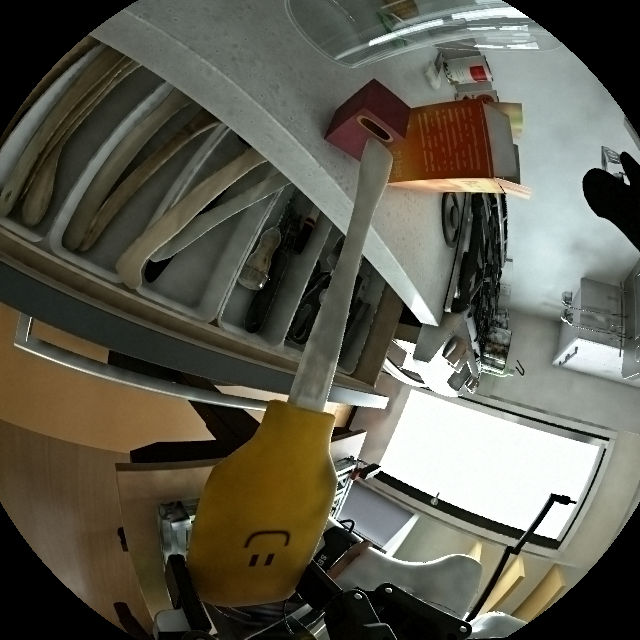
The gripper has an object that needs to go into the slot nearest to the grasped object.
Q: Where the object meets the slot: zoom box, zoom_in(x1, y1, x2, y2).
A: zoom_in(290, 80, 450, 240)
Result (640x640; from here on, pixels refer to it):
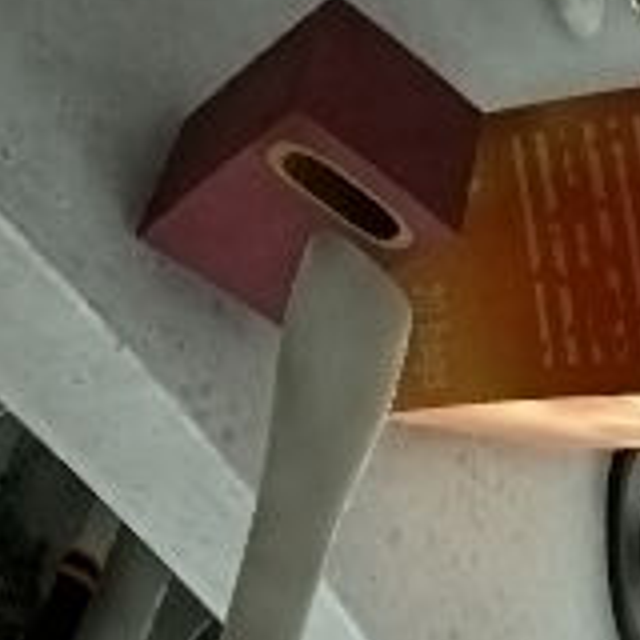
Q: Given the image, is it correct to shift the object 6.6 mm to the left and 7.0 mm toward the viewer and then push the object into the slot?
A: Not yet. Swing the object's rear end 14° away from the viewer, pivoting on its leading end. Then make that move, and slide it straight in.
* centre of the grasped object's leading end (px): (364, 267)
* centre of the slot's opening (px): (342, 196)
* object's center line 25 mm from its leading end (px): (342, 351)
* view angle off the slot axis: 44°
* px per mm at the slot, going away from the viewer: 4.0
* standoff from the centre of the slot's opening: 8.9 mm
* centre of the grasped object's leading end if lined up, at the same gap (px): (332, 230)
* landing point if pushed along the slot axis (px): (373, 233)
